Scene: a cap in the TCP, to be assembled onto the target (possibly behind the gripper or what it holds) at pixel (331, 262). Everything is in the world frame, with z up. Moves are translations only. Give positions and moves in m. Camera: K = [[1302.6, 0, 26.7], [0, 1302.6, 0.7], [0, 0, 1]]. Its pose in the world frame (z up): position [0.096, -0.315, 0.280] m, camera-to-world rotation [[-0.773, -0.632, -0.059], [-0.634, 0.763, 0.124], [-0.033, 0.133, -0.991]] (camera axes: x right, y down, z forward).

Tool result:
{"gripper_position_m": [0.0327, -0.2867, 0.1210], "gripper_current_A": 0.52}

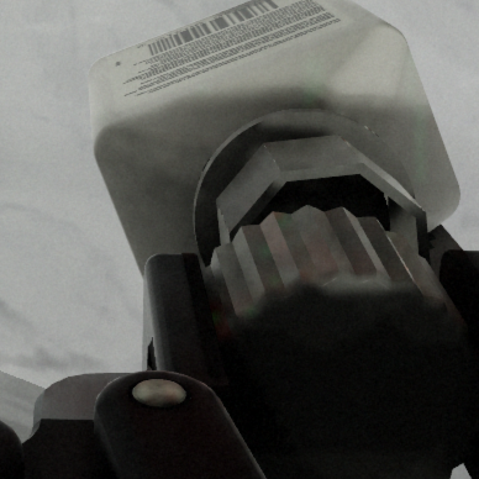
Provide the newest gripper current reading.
0.52 A
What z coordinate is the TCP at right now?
0.1210
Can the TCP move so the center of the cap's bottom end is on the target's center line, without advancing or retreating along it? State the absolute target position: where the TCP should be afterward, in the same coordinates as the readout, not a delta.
[0.0338, -0.2937, 0.1210]
